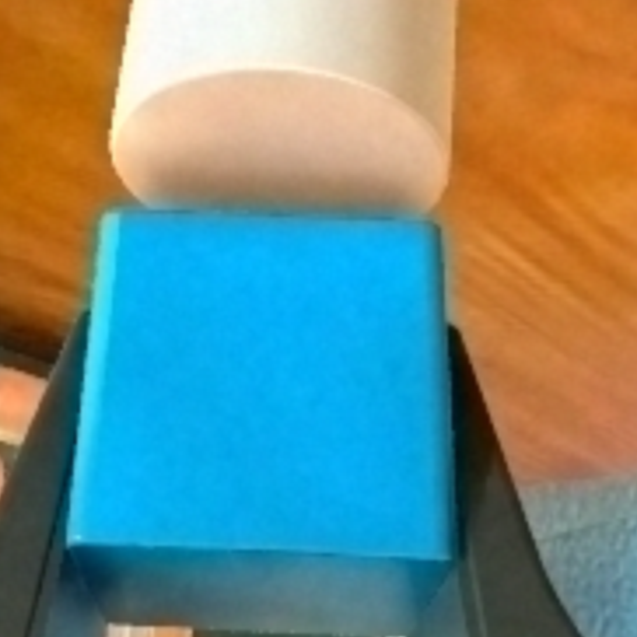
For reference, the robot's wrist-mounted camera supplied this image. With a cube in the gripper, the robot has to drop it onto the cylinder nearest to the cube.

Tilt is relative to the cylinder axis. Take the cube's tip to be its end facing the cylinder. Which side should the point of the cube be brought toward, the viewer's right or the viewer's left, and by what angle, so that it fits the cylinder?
The viewer's right, 3°
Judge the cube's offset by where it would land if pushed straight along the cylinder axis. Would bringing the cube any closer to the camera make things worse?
No
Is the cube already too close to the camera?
No
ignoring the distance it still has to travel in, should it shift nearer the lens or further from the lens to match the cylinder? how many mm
nearer the lens, 14.6 mm
